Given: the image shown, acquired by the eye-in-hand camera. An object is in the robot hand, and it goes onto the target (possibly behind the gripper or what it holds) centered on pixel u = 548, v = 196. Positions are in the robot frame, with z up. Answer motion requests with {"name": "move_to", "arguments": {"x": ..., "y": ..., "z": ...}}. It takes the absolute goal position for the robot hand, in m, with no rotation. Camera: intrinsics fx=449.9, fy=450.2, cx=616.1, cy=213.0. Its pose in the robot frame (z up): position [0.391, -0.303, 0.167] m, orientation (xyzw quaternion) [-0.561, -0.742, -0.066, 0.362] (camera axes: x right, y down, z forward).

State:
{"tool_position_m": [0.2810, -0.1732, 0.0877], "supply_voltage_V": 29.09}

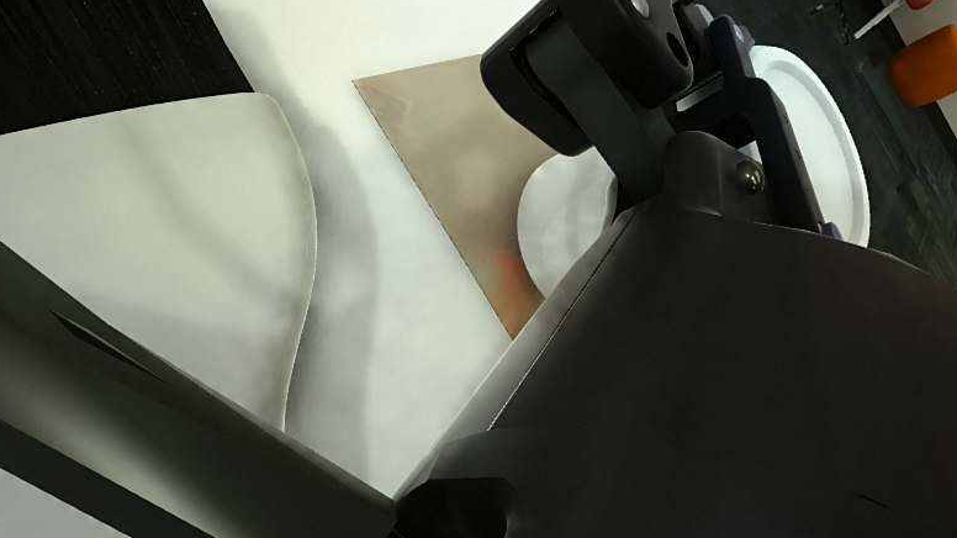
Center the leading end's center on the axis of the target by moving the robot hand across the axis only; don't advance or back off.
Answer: {"name": "move_to", "arguments": {"x": 0.2663, "y": -0.2005, "z": 0.0877}}
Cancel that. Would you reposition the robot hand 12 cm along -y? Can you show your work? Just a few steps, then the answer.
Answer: Now at [0.2810, -0.1732, 0.0877]
Move by [0.0000, -0.1200, 0.0000]
x: 0.2810 + 0.0000 = 0.2810
y: -0.1732 - 0.1200 = -0.2932
z: 0.0877 + 0.0000 = 0.0877
Answer: {"name": "move_to", "arguments": {"x": 0.2810, "y": -0.2932, "z": 0.0877}}
